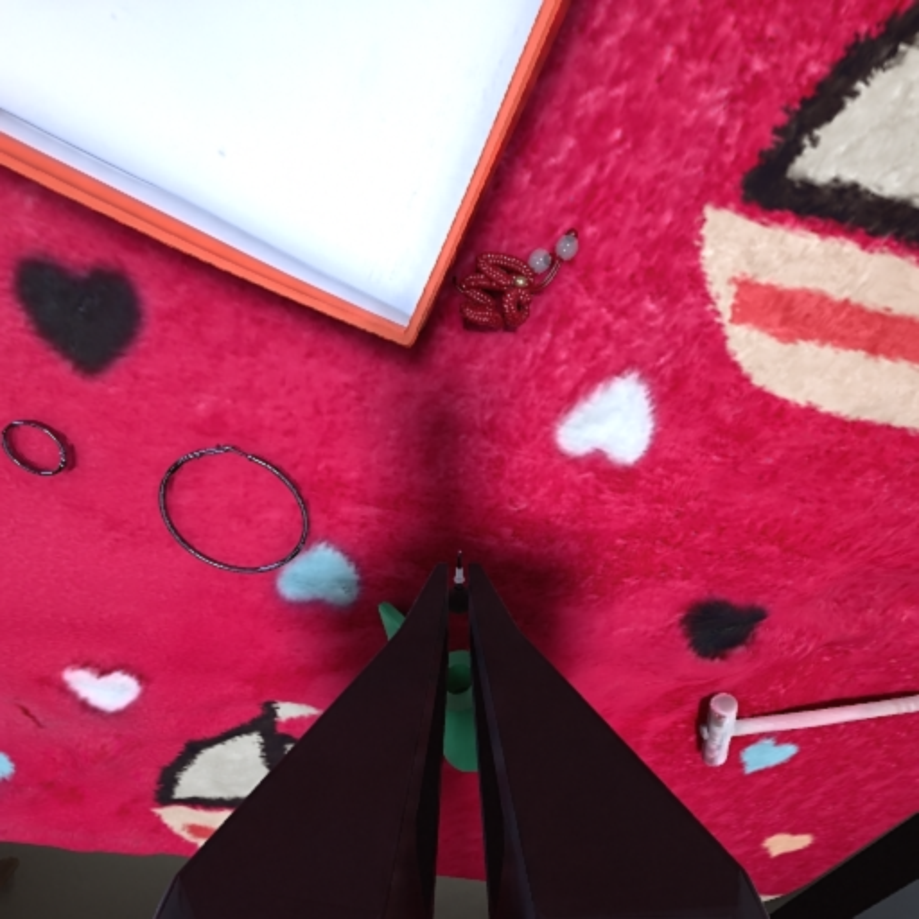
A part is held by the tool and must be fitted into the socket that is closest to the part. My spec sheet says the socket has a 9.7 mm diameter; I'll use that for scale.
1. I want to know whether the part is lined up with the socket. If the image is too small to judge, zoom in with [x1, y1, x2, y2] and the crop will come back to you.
[350, 530, 580, 760]
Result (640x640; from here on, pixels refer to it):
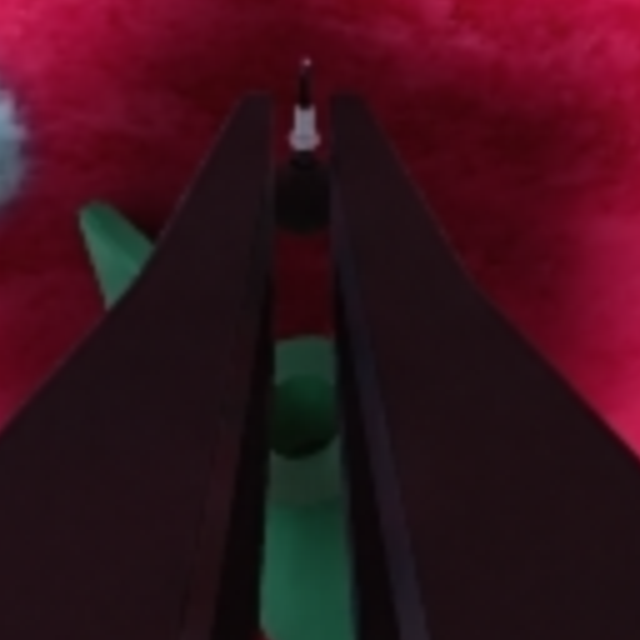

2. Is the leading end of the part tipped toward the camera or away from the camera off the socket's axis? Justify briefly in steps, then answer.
If it were straight, the part would be seen about 45° from end-on
It's seen about 59° from end-on
Its tail end leans 59 - 45 = 14° away from the camera, so its leading end points toward the camera
Answer: toward

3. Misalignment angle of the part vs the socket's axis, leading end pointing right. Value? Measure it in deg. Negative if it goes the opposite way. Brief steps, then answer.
Leading end at [301, 229]
10 mm back along its center line: [304, 135]
If it were straight, that would be at [286, 152]
The difference has a component of 21.5 px right
At about 10.29 px/mm, that's 21.5 / 10.29 = 2.1 mm
Its tail end leans asin(2.1 / 10) = 12° that way, so its leading end points left
Answer: -12
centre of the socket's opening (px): [300, 415]
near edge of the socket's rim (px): [308, 457]
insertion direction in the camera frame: [0.15, 0.91, 0.40]
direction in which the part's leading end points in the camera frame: [-0.02, 0.99, 0.15]
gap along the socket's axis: 25.8 mm
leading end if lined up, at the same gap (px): [261, 240]
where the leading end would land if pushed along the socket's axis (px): [337, 405]
